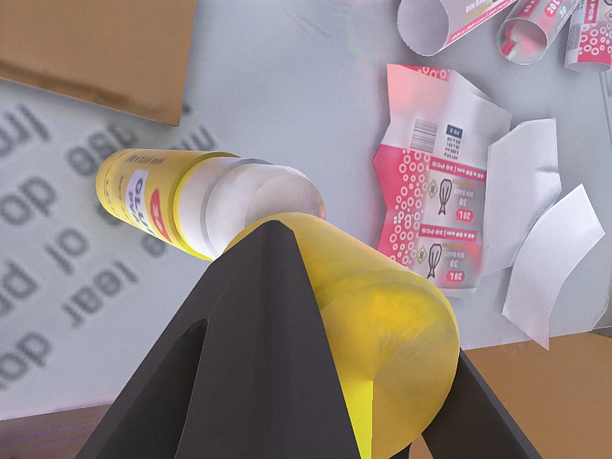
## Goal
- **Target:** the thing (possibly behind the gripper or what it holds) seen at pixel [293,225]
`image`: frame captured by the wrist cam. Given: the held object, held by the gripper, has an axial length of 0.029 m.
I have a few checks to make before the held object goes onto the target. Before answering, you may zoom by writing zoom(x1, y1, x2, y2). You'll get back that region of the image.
zoom(200, 0, 560, 360)
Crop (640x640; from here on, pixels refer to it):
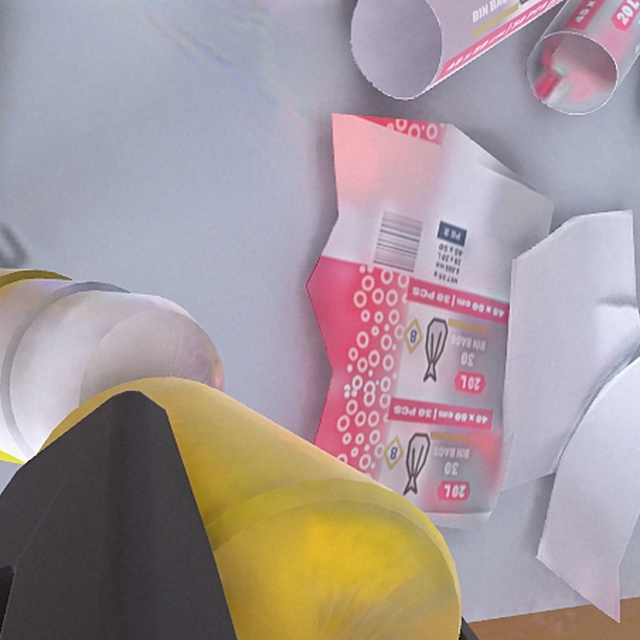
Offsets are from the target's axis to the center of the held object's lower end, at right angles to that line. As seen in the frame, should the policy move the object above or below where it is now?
Above
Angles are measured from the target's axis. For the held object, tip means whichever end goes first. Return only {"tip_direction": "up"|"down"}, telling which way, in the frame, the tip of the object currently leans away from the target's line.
{"tip_direction": "up"}
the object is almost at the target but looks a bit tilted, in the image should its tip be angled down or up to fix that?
its tip should be angled down.
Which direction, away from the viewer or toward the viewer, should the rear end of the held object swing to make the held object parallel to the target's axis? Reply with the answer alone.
Away
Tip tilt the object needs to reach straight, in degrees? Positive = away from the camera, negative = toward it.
-11°
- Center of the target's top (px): (165, 400)
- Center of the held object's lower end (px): (153, 508)
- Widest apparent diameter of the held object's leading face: 272 px
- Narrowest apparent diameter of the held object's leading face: 235 px
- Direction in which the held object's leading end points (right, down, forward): [-0.37, -0.25, 0.89]
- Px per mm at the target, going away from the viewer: 8.1
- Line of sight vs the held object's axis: 30°
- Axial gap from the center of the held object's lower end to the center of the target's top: 3.8 mm
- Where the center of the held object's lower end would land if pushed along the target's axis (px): (132, 499)
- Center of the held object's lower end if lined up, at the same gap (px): (187, 405)
